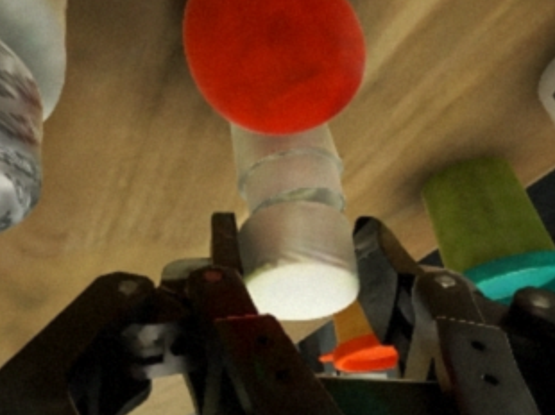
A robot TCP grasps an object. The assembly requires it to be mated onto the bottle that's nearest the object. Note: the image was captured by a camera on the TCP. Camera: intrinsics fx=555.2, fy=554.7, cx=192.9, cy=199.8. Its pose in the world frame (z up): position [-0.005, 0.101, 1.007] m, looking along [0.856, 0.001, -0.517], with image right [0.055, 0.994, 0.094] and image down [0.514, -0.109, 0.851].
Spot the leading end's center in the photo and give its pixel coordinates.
[293, 235]
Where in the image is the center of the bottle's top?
[297, 213]
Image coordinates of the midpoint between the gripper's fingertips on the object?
[289, 240]
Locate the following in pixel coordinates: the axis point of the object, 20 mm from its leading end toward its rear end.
[300, 295]
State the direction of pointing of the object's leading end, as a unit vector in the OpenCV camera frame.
[0.02, -0.78, 0.62]
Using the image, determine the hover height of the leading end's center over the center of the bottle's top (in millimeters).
8.5 mm
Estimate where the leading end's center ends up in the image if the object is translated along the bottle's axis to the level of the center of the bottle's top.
[288, 210]
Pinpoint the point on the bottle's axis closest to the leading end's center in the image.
[303, 238]
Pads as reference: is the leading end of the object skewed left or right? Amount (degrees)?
Left, 1°
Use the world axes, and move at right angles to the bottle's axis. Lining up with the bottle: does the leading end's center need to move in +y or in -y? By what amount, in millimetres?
+y, 3.1 mm
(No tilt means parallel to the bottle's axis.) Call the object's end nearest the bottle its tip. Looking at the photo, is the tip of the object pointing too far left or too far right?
It's pointing too far right.
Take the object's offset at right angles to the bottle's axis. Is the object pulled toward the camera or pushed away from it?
pulled
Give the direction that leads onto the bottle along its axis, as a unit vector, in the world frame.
[0.00, 0.00, -1.00]
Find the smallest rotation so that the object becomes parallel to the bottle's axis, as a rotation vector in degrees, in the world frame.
[-6, 8, 0]
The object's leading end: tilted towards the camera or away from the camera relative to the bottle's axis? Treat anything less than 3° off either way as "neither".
Away
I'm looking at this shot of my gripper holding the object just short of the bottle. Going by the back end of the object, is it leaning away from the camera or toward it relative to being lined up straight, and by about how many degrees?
Toward the camera, 9°
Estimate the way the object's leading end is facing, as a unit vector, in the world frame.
[0.13, 0.11, -0.99]
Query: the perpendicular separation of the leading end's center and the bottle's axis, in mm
4.0 mm
